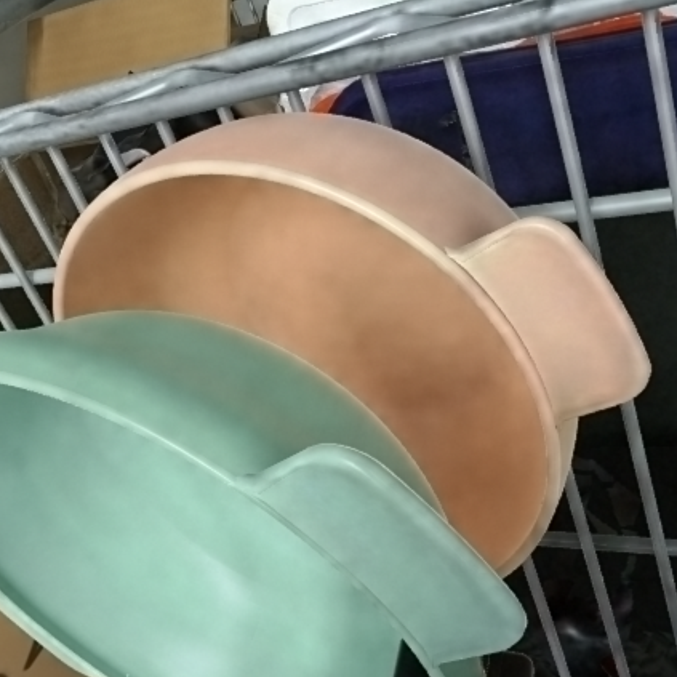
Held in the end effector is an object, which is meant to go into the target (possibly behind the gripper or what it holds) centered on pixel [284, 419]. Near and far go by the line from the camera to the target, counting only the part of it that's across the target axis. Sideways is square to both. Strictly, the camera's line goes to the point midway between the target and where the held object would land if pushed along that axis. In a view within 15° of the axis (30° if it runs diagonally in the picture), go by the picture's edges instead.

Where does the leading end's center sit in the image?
x=260, y=462

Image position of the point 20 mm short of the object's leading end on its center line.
x=209, y=538

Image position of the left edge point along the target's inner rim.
x=66, y=263

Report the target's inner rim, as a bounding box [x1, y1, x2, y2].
[61, 178, 547, 600]

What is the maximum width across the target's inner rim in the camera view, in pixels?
538 px

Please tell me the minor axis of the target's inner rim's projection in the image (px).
352 px

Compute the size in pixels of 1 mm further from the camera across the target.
3.0

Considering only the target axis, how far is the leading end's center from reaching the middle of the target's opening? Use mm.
17.4 mm

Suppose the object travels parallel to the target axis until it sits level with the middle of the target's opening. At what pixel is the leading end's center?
x=298, y=409

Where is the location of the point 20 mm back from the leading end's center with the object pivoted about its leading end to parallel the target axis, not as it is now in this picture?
x=211, y=531

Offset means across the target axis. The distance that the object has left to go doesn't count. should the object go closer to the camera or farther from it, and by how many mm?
farther from the camera, 5.5 mm

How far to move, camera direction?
5.5 mm away from the camera.

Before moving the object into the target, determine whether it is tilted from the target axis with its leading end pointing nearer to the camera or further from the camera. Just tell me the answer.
nearer
